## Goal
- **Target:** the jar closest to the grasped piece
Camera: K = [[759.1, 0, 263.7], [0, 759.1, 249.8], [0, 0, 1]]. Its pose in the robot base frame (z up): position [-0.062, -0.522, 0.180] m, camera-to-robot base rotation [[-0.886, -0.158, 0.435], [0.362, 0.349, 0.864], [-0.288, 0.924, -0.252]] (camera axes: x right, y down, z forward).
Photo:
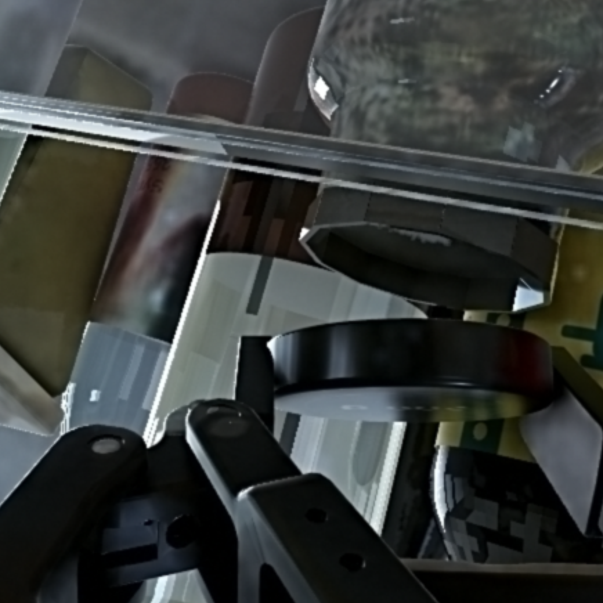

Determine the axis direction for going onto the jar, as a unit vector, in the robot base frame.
[0.00, 0.00, -1.00]
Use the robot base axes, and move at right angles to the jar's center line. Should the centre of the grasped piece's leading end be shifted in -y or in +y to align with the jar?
-y
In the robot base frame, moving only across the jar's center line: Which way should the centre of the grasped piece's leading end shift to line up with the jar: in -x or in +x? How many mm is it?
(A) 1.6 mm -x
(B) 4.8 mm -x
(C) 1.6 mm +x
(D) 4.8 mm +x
A
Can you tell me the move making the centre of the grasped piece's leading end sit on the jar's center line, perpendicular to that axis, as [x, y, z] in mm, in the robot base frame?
[-1.6, -7.7, 0.0]
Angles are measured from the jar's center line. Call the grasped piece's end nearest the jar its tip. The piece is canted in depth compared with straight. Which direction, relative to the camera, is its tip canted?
Away from the camera
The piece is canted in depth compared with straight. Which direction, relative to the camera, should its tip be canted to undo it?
Toward the camera
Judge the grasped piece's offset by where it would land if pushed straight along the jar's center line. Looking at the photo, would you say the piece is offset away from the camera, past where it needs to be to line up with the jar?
Yes
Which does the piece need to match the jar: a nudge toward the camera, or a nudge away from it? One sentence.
It needs a nudge toward the camera.
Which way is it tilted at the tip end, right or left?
left
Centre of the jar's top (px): (420, 272)
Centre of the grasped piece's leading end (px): (403, 350)
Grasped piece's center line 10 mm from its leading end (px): (404, 397)
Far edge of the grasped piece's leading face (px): (397, 374)
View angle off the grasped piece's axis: 79 deg
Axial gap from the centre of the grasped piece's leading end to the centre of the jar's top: 15.3 mm
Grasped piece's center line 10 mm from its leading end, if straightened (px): (391, 396)
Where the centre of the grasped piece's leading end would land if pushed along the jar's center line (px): (420, 283)
